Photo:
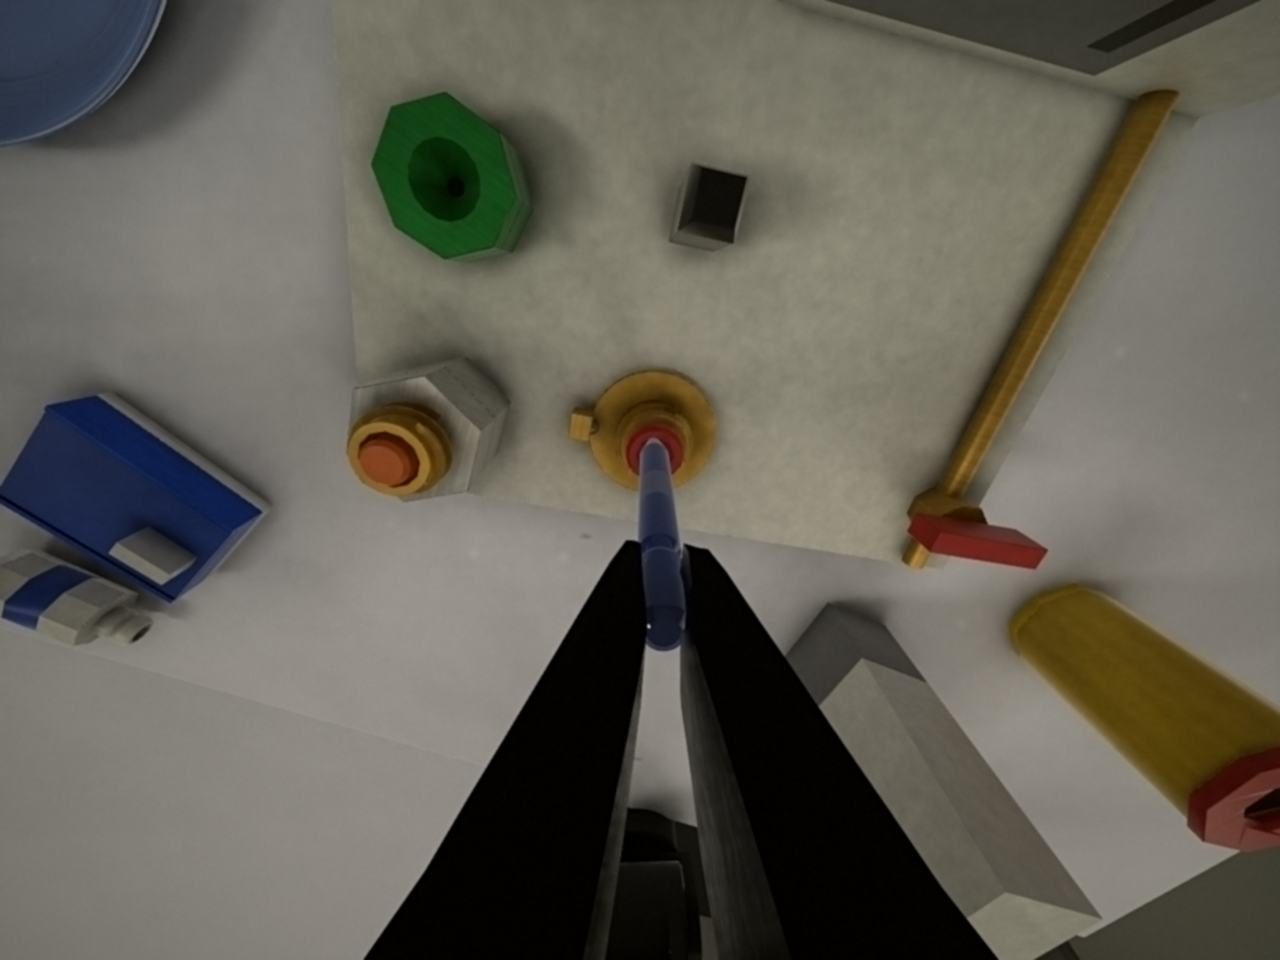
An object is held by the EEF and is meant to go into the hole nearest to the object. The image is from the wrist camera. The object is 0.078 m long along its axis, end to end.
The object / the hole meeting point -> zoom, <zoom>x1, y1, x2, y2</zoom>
<zoom>600, 380, 720, 500</zoom>
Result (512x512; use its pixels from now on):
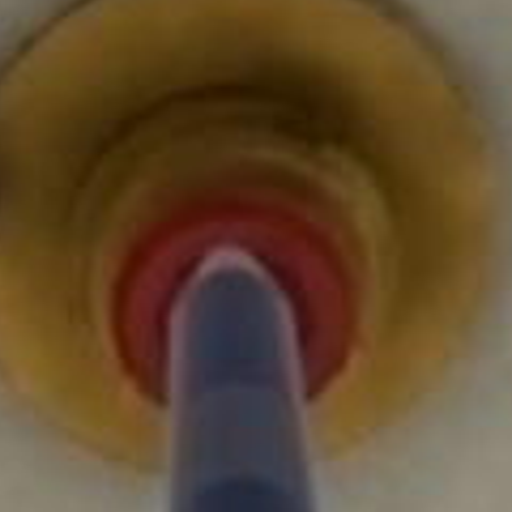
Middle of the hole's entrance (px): [234, 322]
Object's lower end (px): [229, 269]
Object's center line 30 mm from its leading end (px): [238, 451]
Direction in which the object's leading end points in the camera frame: [0.01, -0.41, 0.91]
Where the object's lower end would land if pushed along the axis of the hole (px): [226, 251]

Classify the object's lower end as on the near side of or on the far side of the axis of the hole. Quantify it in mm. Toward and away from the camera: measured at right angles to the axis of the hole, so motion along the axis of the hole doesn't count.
Near side, 5.4 mm

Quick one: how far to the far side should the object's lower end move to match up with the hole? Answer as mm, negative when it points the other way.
5.4

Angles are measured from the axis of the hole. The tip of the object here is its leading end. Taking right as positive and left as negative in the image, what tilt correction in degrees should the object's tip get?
-1.5°

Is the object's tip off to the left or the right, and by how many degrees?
The right, 1.5°
